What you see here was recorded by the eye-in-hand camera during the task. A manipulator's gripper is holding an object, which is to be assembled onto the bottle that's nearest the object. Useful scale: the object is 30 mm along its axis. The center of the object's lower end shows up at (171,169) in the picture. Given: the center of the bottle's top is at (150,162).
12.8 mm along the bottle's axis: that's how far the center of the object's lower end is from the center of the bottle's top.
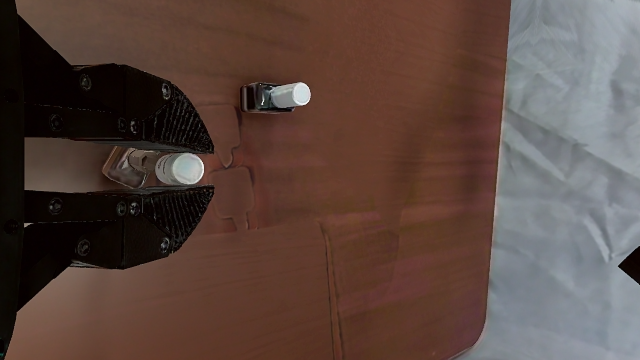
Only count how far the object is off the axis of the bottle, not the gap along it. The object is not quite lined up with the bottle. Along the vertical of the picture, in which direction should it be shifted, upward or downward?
Upward
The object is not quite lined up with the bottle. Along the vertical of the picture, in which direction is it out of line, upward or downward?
Downward
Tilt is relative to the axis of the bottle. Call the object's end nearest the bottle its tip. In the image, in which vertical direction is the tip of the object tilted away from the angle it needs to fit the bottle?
Down
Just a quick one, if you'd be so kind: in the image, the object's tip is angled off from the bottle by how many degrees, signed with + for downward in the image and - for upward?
+5°
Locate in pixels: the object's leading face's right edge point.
(186,168)
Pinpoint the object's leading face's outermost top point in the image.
(169,154)
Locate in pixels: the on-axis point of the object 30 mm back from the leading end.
(188,169)
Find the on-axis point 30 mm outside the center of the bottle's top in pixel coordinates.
(164,166)
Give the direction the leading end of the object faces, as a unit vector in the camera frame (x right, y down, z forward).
[-0.60, -0.02, 0.80]
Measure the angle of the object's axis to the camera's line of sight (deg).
15°
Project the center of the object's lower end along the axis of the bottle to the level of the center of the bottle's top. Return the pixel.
(164,167)
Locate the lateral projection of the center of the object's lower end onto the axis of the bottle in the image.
(155,163)
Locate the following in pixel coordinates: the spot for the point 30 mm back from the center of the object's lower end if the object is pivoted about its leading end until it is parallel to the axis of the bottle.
(188,174)
